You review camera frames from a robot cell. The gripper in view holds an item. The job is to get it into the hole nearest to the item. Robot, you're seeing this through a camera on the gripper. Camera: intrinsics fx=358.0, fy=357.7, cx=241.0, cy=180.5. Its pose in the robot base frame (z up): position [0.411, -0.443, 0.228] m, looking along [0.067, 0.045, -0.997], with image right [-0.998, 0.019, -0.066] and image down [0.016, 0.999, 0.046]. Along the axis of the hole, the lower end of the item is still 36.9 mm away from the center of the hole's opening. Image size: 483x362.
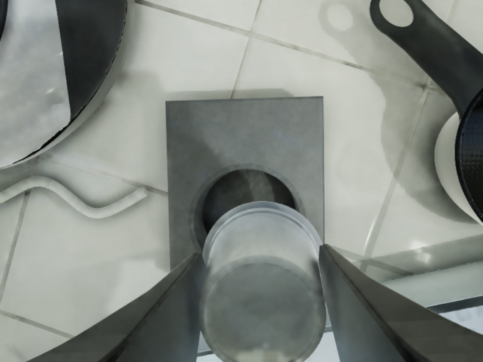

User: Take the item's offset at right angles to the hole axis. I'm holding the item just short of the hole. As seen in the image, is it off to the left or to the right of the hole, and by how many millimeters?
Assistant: To the right, 8.8 mm
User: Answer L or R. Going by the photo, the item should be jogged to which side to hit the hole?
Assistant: L
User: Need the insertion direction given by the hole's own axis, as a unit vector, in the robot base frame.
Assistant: [0.00, 0.00, -1.00]
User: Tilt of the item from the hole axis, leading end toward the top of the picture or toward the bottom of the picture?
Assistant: Up
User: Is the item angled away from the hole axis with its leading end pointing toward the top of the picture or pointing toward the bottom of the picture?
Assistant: Up
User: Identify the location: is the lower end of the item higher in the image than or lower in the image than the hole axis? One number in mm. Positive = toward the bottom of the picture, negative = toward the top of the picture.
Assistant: 10.3
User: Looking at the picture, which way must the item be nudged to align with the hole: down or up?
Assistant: Up
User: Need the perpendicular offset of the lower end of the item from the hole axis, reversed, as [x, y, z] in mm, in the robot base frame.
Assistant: [8.6, -10.5, 0.0]
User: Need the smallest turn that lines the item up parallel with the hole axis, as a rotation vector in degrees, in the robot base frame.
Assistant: [6, 0, 0]
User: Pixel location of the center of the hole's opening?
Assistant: [246, 222]
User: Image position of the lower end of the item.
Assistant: [262, 261]
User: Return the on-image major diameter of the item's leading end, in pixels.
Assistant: 122
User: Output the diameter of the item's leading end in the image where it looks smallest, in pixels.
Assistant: 116
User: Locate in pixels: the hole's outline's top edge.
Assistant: [246, 168]
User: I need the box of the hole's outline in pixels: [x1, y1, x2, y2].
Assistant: [193, 168, 300, 275]
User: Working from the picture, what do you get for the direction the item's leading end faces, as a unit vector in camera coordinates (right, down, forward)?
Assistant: [0.07, -0.14, 0.99]
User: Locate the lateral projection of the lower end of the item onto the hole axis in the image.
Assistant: [242, 236]
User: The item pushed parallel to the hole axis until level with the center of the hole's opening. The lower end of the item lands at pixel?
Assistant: [263, 242]
